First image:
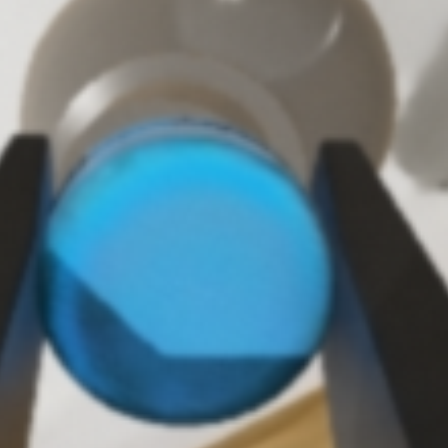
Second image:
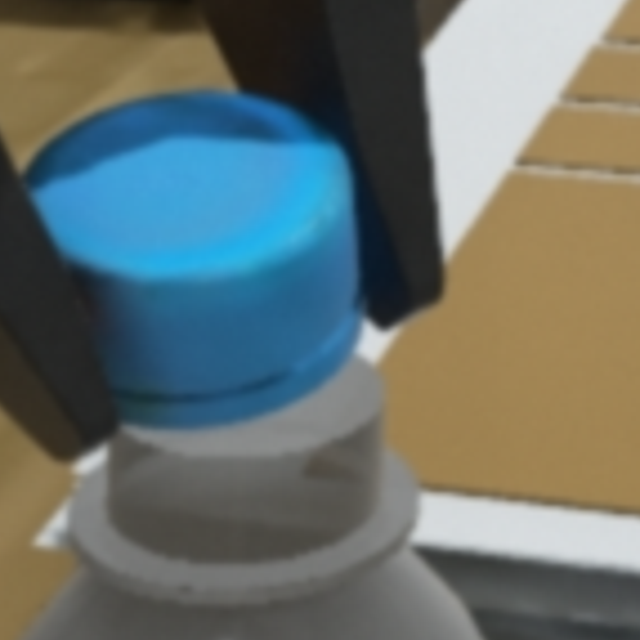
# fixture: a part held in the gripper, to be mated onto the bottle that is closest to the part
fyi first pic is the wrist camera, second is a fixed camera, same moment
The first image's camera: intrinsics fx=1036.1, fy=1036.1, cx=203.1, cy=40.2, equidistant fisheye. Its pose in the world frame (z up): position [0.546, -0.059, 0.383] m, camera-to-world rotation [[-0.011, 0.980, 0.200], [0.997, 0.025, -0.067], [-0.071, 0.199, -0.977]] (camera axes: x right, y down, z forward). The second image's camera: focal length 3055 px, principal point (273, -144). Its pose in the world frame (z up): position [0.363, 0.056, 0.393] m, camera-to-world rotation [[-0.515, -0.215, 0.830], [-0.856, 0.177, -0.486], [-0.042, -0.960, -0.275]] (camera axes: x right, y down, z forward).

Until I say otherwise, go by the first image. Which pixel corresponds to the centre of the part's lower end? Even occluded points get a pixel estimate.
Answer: (182, 254)
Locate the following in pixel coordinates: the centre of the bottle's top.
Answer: (161, 202)
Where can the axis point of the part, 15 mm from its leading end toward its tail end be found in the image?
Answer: (189, 289)
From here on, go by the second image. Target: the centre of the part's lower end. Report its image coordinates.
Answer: (194, 320)
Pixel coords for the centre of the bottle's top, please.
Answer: (246, 392)
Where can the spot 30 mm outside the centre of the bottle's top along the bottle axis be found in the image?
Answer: (232, 92)
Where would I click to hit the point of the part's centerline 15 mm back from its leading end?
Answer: (180, 188)
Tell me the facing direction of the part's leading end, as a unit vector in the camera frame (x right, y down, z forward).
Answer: [0.07, 0.88, 0.48]
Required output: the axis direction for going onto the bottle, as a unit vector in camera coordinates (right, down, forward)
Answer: [0.04, 0.96, 0.28]
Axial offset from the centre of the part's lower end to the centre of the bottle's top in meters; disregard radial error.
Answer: 0.0068 m
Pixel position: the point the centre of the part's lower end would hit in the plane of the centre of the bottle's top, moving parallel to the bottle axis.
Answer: (197, 387)
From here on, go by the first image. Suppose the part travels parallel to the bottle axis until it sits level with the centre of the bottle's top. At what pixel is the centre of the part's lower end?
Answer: (187, 232)
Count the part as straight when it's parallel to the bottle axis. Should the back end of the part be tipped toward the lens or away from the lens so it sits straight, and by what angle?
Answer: Away from the lens, 11°
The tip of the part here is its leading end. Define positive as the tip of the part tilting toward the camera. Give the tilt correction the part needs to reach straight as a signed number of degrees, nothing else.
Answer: 11
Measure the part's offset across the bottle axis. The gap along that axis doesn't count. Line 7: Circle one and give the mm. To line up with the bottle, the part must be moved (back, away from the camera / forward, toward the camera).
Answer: Forward, toward the camera, 2.8 mm
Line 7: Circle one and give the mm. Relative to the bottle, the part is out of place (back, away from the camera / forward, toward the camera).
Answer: Back, away from the camera, 2.8 mm
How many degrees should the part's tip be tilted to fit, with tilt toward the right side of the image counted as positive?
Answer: 5°
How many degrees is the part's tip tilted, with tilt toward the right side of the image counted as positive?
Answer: -5°
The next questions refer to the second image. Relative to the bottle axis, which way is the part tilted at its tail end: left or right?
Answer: left
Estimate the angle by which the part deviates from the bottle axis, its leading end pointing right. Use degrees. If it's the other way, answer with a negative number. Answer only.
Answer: 2
